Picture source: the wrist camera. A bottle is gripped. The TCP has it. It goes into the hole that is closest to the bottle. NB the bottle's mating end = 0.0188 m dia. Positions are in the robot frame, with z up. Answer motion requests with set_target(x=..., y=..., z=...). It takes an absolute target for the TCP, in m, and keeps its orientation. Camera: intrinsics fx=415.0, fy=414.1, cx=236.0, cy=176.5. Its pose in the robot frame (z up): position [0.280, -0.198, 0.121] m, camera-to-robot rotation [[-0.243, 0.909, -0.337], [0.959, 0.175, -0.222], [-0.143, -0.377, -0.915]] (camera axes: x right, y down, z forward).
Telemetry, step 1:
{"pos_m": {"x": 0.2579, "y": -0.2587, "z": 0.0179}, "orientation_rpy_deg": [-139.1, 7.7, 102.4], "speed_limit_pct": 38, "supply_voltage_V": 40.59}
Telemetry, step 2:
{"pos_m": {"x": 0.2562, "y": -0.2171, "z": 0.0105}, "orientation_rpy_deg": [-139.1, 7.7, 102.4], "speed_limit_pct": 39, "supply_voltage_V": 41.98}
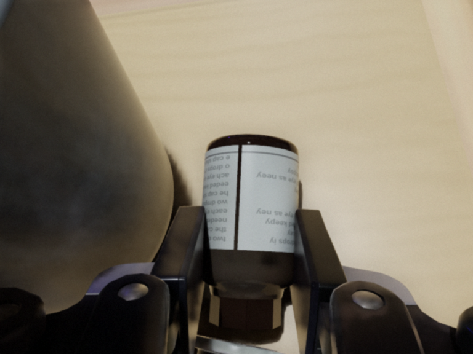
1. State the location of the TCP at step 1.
{"x": 0.2579, "y": -0.2587, "z": 0.0179}

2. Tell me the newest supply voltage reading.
41.98 V
